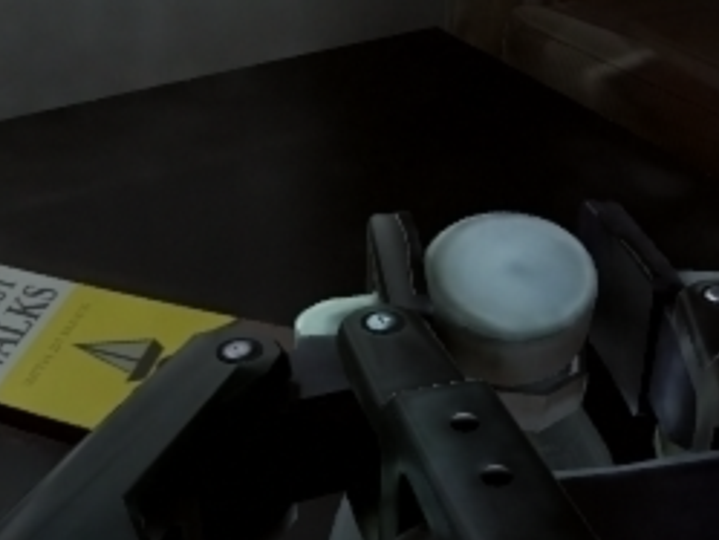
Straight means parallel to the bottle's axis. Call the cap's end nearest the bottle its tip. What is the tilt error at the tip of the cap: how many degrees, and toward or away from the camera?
12° away from the camera

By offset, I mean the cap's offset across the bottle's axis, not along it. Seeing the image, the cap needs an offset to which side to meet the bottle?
The right

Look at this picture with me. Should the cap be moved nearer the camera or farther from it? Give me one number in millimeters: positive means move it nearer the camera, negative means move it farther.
+3.2 mm
